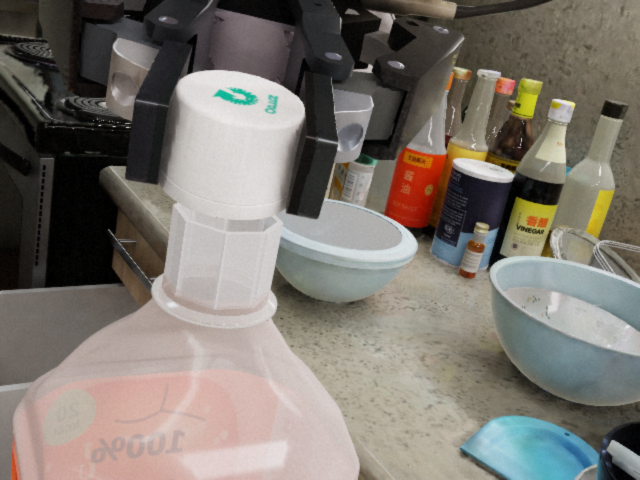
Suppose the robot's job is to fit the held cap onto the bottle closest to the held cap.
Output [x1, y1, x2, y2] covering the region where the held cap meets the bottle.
[70, 90, 300, 320]
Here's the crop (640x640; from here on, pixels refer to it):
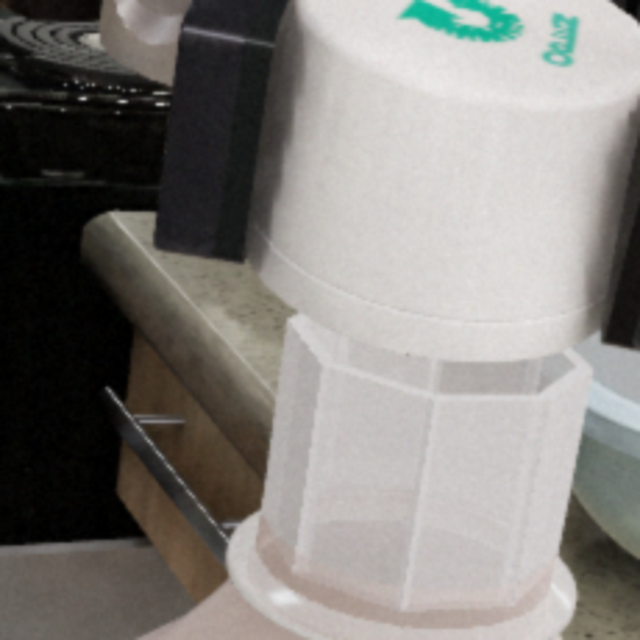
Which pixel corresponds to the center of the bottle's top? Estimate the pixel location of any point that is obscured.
(441, 343)
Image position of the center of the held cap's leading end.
(432, 260)
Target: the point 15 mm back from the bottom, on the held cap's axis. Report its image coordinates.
(462, 106)
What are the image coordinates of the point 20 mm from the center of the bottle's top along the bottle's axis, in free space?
(476, 128)
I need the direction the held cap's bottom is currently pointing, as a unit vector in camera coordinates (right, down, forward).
[-0.23, 0.82, 0.53]
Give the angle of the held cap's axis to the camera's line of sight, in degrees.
60
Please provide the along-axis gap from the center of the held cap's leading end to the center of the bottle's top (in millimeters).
8.3
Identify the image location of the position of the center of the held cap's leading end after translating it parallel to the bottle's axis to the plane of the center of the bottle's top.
(418, 348)
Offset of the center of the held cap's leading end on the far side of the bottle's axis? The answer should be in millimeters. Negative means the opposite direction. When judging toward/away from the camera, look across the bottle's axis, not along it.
-2.1
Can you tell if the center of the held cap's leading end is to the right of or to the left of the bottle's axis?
Left
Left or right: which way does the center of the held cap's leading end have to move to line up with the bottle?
Right
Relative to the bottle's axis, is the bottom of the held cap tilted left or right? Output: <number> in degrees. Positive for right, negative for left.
-2
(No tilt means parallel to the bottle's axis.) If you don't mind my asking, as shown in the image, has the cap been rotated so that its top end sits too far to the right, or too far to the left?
Its top end sits 2° too far to the right.
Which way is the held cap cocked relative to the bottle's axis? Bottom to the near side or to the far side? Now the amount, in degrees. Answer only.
12° to the far side
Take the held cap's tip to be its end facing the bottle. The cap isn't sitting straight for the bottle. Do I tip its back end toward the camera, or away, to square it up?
Away
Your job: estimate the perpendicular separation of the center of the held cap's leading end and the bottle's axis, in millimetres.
2.8
